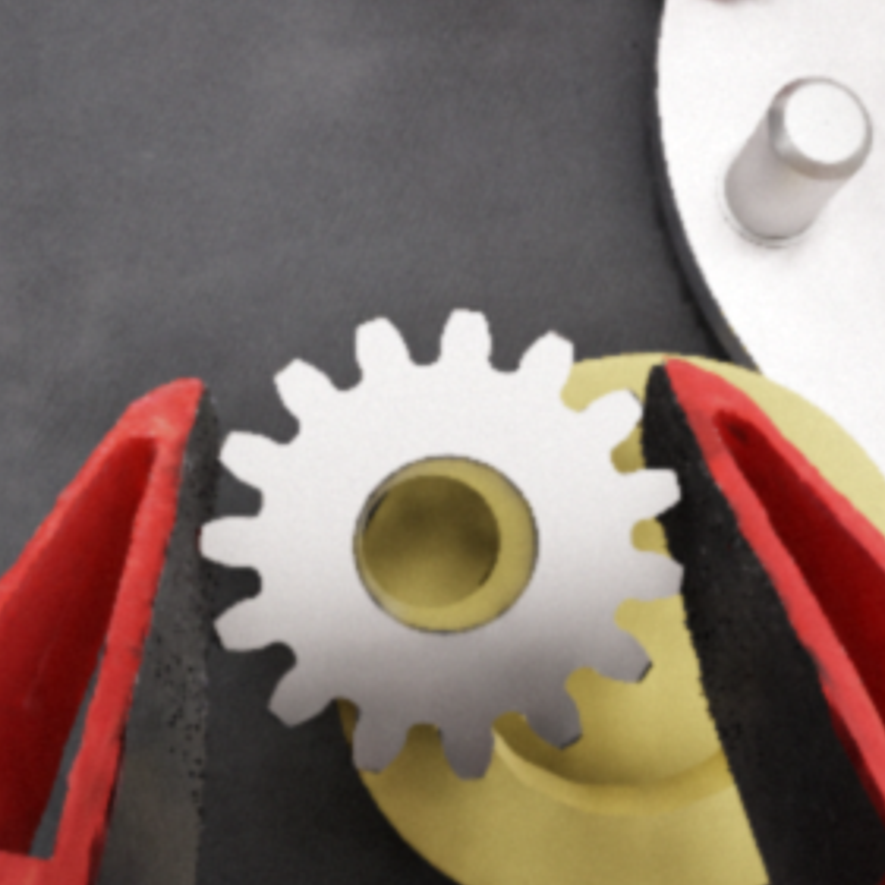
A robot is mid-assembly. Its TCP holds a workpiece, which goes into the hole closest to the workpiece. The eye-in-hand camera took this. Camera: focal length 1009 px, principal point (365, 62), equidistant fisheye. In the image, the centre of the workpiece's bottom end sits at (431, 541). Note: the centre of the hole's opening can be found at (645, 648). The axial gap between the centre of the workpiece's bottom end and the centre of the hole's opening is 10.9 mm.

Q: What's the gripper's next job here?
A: Swing the workpiece's rear end 5° left, pivoting on its leading end. Move the workpiece 24.9 mm right and 14.7 mm toward the bottom of the picture. Then guide it straight in.
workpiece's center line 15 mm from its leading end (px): (439, 543)
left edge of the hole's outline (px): (463, 659)
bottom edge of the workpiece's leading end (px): (432, 727)
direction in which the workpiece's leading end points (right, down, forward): [0.01, 0.45, 0.89]
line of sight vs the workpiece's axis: 3°
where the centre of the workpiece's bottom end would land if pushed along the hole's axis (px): (434, 541)
